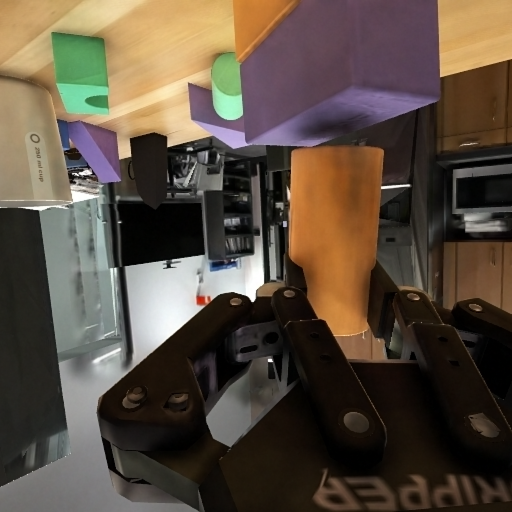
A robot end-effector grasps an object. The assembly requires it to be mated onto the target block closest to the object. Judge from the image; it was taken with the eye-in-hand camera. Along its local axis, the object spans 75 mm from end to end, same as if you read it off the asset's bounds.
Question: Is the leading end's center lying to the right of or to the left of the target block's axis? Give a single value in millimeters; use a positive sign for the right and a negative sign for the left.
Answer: +4

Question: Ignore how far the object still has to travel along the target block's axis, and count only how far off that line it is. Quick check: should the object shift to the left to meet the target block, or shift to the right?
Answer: It should shift to the left.

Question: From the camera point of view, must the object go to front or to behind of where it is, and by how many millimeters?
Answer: To front, 5 mm

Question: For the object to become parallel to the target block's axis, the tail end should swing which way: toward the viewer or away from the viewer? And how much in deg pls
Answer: 4 deg toward

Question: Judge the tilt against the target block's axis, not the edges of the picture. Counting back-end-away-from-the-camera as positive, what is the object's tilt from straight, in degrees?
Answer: 4 degrees

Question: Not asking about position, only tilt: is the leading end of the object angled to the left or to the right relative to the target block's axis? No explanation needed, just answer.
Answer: Right

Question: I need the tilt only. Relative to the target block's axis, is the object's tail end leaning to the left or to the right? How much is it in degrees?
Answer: 5 deg left

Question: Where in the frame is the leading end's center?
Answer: x=336, y=150

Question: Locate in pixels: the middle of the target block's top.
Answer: x=326, y=126

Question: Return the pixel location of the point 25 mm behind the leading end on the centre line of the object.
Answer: x=333, y=209

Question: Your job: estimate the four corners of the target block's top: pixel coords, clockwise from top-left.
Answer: x=244, y=144, x=353, y=88, x=442, y=100, x=311, y=147

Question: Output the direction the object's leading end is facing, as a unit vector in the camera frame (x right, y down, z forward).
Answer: [0.01, -0.98, -0.18]

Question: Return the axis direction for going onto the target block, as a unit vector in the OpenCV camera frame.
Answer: [-0.06, -0.99, -0.10]

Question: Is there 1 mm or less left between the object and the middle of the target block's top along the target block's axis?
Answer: No

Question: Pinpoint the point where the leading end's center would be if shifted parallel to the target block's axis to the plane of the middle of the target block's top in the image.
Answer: x=335, y=128

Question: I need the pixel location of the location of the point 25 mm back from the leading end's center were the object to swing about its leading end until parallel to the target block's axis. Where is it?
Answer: x=338, y=209

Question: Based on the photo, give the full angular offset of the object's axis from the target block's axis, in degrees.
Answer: 6
